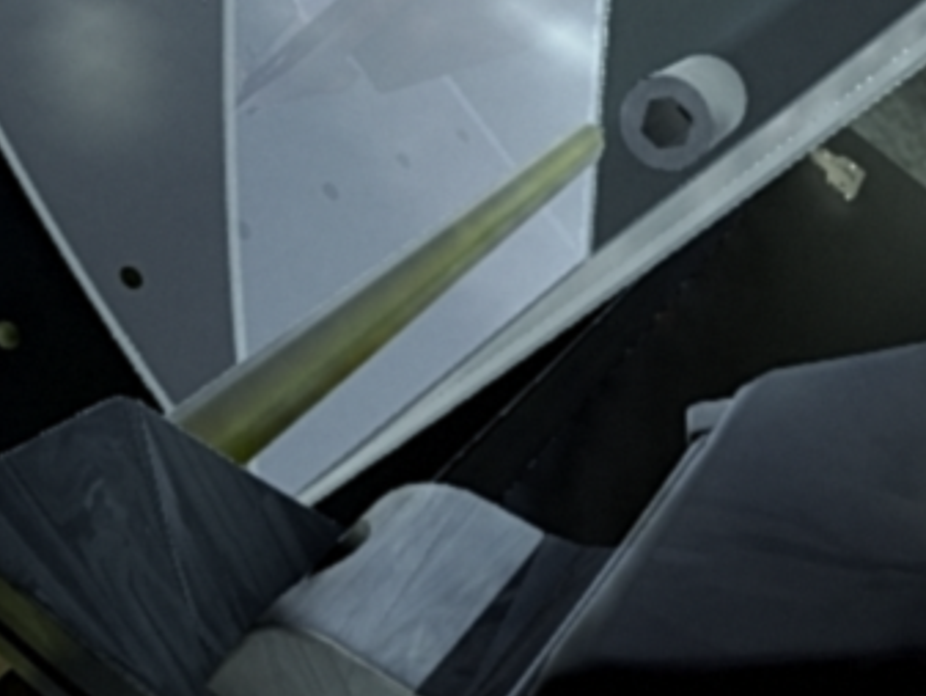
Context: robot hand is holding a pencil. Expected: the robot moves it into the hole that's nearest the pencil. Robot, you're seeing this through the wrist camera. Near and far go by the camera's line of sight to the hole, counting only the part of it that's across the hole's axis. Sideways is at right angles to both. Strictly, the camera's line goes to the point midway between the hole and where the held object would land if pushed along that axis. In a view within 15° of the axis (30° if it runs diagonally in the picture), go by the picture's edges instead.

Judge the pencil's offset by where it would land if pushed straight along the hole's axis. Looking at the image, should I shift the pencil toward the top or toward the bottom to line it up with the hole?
Shift it toward the bottom of the image.

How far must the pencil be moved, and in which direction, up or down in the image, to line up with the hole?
6 mm down

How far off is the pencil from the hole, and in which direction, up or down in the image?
6 mm up

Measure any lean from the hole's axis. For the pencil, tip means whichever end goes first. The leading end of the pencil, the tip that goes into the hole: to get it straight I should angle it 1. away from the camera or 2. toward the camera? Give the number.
2

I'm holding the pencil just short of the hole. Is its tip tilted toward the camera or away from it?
Away from the camera.

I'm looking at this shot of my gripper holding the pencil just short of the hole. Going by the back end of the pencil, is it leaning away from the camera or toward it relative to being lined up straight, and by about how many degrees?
Toward the camera, 2.8°

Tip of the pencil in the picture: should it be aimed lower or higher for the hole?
lower

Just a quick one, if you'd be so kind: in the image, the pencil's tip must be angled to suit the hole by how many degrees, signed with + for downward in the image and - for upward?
+3.2°
